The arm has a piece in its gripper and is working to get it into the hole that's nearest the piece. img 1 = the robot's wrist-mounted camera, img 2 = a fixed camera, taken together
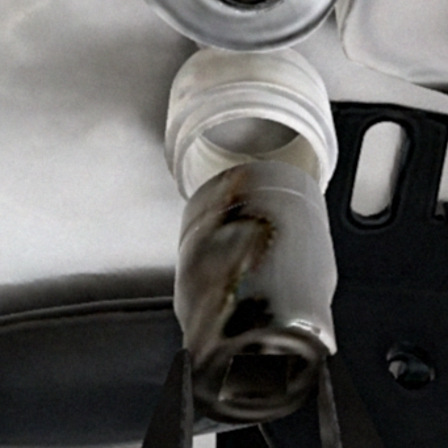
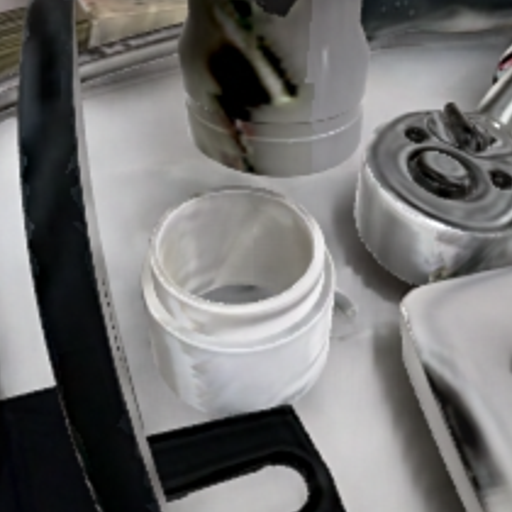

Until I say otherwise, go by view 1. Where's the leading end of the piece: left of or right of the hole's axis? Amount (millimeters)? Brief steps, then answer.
Leading end at (250, 215), hole at (251, 174)
Gap along the axis ≈ 14.9 mm
Pushed straight in, it lands at (247, 149)
Its miss has a component of 2.9 px left
Scale that way ≈ 6.54 px/mm
Offset = 2.9 / 6.54 = 0.4 mm
Answer: left, 0.4 mm
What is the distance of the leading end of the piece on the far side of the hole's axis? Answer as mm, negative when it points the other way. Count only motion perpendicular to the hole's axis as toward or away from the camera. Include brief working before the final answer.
View 1: leading end at (250, 215), hole at (251, 174)
View 2: leading end at (274, 132), hole at (236, 241)
Let g be the gap along the axis, d the offset away from view 1's camera, and s the offset to the right in view 1
s ≈ -0.4 mm
In view 1 it looks 5.3 mm out along the axis: 0.61 g + 0.79 d = 5.3
In view 2 it looks 12.8 mm out along the axis: 0.74 g - 0.31 d - 0.59 s = 12.8
Solving: g = 15.0 mm, d = -4.8 mm
Answer: -4.8
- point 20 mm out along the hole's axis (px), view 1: (257, 269)
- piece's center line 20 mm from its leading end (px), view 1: (257, 347)
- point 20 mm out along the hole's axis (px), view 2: (243, 103)
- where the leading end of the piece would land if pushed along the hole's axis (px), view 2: (265, 229)
